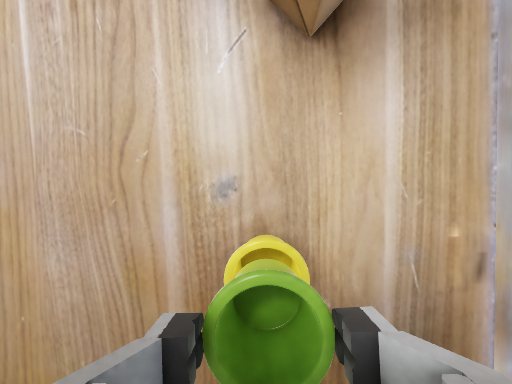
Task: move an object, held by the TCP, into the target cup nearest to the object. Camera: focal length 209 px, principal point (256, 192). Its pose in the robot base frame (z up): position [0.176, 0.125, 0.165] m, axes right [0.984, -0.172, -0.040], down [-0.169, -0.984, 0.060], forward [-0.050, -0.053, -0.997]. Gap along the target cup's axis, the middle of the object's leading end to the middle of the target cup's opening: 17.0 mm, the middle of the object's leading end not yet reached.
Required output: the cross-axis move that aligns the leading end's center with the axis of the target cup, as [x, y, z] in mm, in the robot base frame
[-0.1, -2.1, 0.0]

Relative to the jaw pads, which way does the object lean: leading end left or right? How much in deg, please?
1° right

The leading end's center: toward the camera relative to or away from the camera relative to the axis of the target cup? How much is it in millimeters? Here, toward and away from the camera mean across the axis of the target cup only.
2.1 mm toward

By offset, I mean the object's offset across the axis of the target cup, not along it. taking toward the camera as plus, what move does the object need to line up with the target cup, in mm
-2.1 mm

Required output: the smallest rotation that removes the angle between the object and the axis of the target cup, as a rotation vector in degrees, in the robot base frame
[4, -1, 0]

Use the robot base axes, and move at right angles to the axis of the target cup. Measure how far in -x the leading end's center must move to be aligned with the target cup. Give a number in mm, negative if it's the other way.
0.1

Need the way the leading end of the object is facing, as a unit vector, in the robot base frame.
[-0.02, -0.07, -1.00]

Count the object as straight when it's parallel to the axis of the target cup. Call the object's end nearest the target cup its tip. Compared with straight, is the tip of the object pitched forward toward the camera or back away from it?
The tip is pitched back away from the camera.
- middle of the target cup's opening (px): (266, 282)
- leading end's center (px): (266, 294)
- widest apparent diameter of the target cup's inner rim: 71 px
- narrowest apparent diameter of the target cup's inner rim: 67 px
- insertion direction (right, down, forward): [0.04, -0.06, 1.00]
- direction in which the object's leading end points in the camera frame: [0.03, 0.01, 1.00]
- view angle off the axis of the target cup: 27°
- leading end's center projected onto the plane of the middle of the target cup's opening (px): (266, 279)
